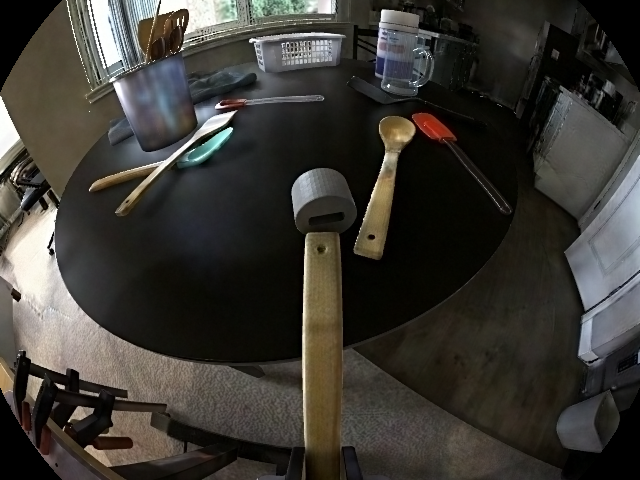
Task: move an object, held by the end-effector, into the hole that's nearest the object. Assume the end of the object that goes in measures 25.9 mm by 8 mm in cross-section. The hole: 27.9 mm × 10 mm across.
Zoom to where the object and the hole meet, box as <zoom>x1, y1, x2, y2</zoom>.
<zoom>240, 170, 420, 350</zoom>
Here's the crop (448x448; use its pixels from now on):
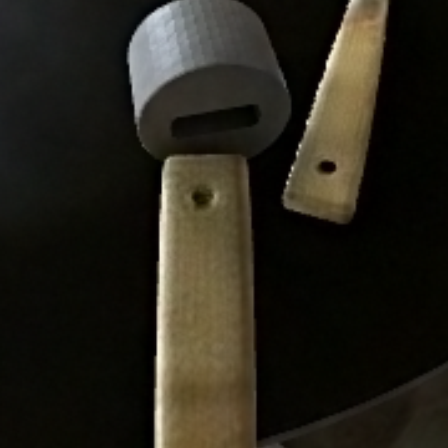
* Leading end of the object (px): (205, 159)
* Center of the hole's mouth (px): (215, 121)
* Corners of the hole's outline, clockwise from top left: (168, 118), (261, 102), (260, 124), (171, 140)
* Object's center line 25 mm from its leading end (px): (204, 229)
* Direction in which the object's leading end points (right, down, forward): [0.01, -0.80, 0.61]
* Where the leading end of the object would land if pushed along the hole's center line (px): (201, 143)
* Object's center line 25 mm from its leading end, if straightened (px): (220, 228)
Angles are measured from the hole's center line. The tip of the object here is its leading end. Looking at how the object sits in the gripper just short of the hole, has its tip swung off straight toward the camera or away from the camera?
Its tip has swung 2° away from the camera.
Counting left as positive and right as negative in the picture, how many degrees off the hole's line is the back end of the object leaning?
10°
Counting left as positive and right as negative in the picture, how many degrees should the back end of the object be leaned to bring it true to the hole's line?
-10°
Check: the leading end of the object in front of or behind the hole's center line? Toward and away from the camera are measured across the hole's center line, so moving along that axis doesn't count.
Behind
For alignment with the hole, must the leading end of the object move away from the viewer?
No
